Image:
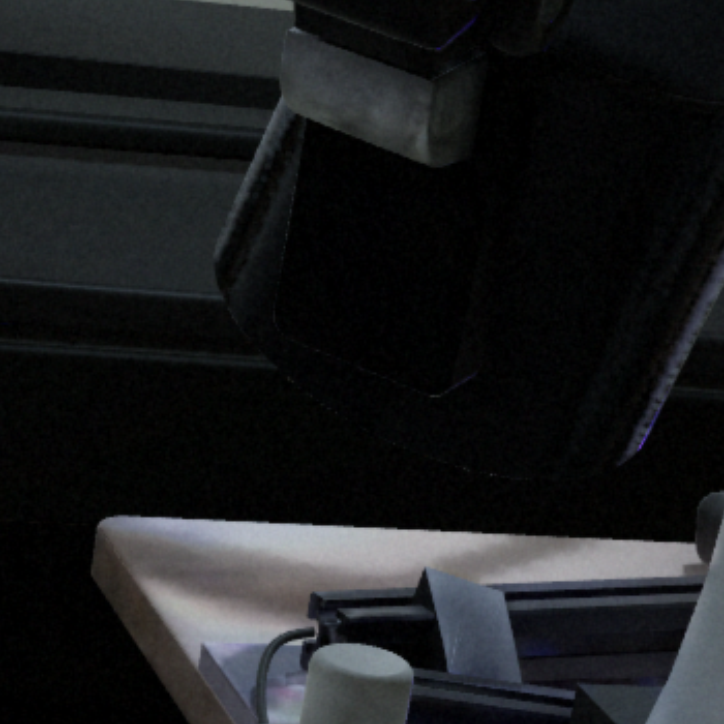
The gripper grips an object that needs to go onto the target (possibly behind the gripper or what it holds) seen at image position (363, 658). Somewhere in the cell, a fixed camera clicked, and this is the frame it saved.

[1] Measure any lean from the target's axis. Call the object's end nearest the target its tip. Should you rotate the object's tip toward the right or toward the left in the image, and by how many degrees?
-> Toward the right, 13.9°
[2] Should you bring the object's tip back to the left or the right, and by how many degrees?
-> The right, 13.9°
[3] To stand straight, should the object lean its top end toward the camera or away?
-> away
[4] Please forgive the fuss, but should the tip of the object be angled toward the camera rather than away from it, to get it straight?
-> Yes
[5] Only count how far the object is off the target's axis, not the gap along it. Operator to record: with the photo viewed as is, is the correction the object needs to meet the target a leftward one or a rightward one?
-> Leftward
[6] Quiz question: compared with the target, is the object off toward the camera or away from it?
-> Toward it
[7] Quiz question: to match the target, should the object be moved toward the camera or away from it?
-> Away from it
